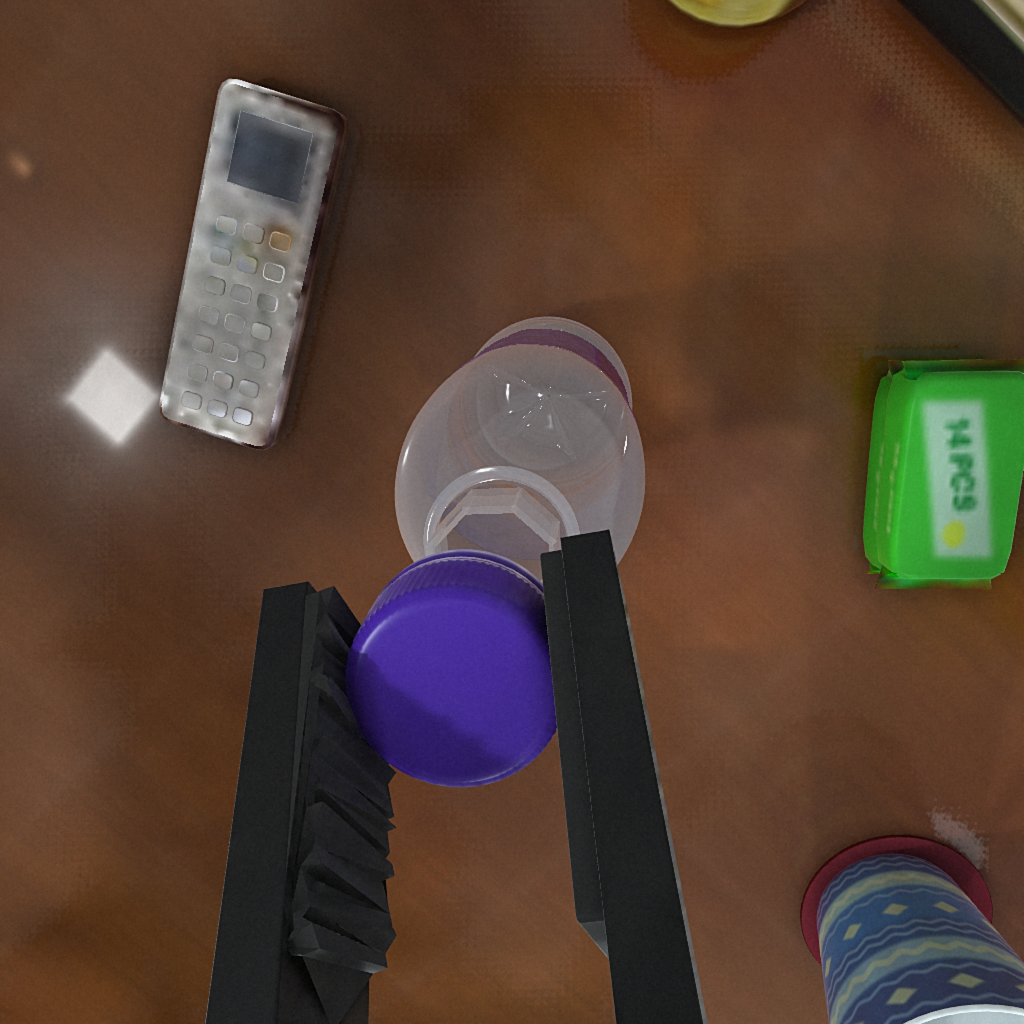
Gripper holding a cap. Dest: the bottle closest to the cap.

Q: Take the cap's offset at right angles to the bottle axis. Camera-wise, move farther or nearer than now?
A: Nearer
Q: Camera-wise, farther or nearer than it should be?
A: Farther
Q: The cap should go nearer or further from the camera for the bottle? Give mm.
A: Nearer, 2 mm.
